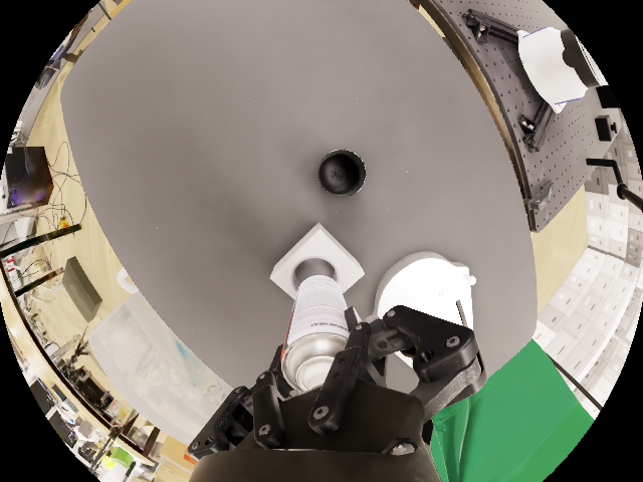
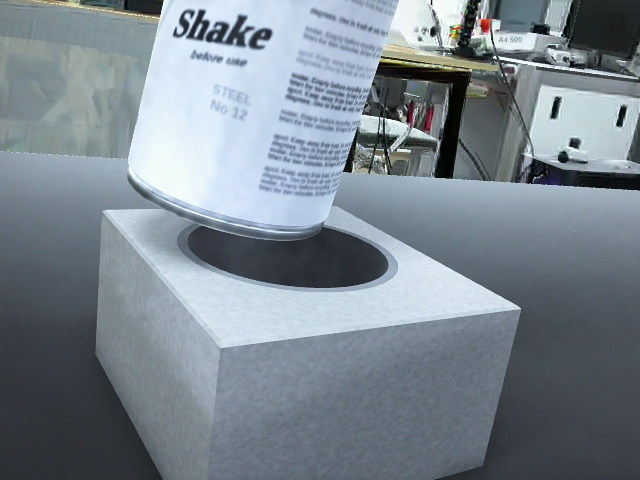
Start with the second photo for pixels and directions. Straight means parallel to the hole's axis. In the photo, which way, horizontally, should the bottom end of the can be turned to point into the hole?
Right

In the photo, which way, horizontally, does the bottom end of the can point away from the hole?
Left

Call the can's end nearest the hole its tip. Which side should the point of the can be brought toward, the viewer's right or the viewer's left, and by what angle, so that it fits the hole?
The viewer's right, 9°

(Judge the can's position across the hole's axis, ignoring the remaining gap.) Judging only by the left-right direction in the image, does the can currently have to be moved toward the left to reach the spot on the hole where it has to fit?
No

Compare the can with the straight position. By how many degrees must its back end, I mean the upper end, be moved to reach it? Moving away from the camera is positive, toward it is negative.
+2°

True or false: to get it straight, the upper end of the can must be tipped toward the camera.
False
